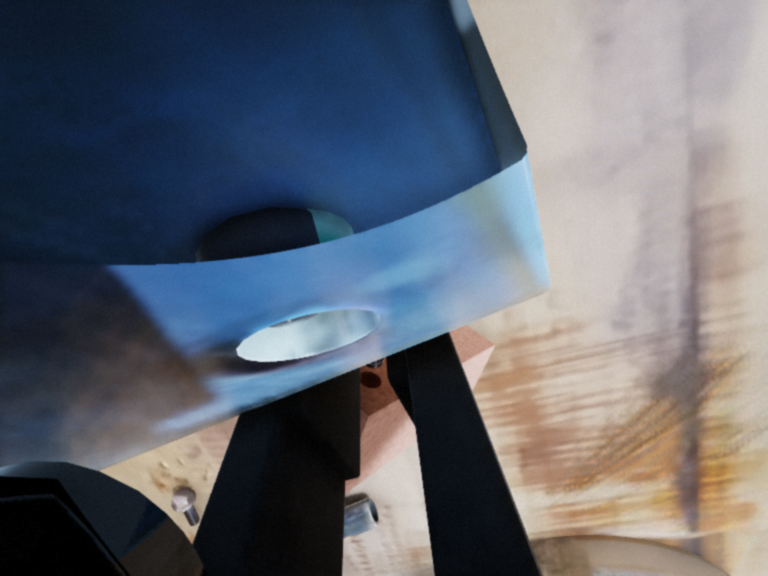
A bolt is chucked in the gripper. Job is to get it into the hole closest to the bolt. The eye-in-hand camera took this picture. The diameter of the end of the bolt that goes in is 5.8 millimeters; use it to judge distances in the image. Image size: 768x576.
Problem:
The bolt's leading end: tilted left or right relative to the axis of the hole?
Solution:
right
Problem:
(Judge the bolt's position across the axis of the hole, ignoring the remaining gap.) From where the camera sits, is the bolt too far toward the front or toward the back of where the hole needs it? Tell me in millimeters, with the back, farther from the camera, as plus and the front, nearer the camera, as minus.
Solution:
+4.2 mm
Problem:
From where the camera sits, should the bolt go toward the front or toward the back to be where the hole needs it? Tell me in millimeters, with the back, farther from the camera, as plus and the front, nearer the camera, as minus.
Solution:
-4.2 mm
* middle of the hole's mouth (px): (369, 379)
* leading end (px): (373, 363)
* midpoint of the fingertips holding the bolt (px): (368, 283)
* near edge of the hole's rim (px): (367, 387)
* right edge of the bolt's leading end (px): (383, 365)
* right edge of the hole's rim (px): (381, 383)
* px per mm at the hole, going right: 3.7
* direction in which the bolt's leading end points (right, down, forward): [-0.08, 0.87, 0.49]
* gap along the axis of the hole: 2.3 mm
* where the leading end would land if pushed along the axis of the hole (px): (370, 369)
